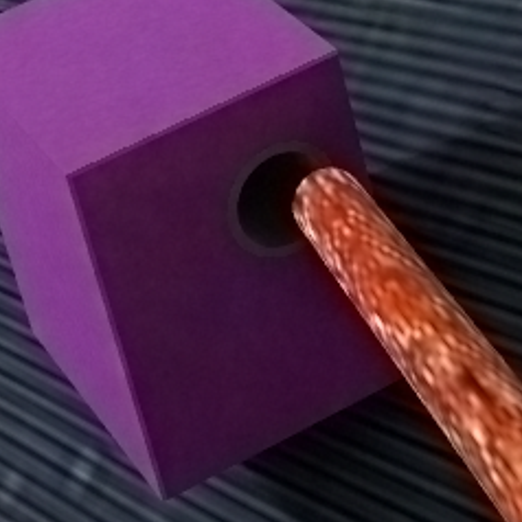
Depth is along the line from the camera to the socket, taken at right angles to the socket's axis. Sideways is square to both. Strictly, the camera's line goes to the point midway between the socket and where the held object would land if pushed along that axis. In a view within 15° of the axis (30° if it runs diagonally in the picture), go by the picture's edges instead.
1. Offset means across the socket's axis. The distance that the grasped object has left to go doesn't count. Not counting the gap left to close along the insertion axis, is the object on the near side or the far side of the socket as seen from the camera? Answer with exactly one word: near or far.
near

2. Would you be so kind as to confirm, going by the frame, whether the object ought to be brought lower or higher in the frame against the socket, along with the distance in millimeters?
Lower, 3.3 mm

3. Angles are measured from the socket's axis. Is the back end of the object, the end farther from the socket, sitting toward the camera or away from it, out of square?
Toward the camera
